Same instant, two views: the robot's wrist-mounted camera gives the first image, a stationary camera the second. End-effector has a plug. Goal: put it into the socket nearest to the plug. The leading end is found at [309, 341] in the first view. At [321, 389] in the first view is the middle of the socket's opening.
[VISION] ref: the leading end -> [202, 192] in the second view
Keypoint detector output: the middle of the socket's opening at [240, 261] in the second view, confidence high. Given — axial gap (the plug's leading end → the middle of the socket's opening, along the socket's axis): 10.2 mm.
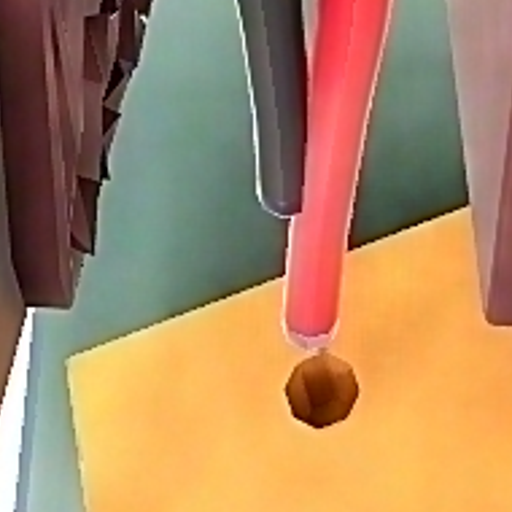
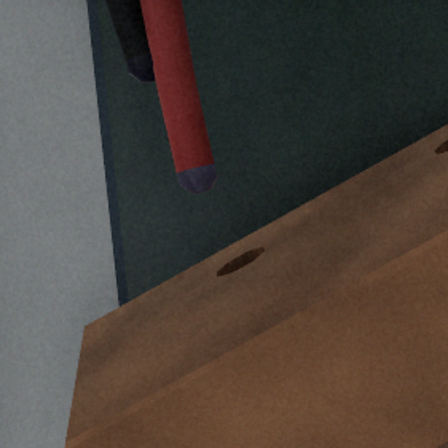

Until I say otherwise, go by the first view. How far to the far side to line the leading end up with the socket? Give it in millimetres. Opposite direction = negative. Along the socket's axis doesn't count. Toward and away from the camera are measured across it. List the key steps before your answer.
The first view: leading end at [309, 341], socket at [321, 389]
The second view: leading end at [202, 192], socket at [240, 261]
Let g be the gap along the axis, d the offset away from the first view's camera, and s the offset to the right in the first view
s ≈ 0.2 mm
In the first view it looks 4.2 mm out along the axis: 0.44 g + 0.9 d = 4.2
In the second view it looks 9.9 mm out along the axis: 0.98 g + 0.21 d - 0.01 s = 9.9
Solving: g = 10.2 mm, d = -0.3 mm
Final answer: +0.3
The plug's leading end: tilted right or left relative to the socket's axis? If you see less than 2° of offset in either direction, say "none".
left
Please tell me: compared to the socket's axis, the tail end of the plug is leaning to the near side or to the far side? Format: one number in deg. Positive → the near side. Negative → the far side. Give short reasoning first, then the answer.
Leading end at [309, 341]
30 mm back along its center line: [319, 71]
If it were straight, that would be at [253, 155]
The difference has a component of 70.1 px to the far side
At about 10.05 px/mm, that's 70.1 / 10.05 = 7.0 mm
Its tail end leans asin(7.0 / 30) = 13° that way, so its leading end points to the near side
Final answer: -13
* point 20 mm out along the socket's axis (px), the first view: [289, 284]
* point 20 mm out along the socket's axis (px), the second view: [160, 124]
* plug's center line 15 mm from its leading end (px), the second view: [170, 76]
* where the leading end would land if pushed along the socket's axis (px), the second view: [242, 261]
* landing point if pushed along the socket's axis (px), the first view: [324, 392]
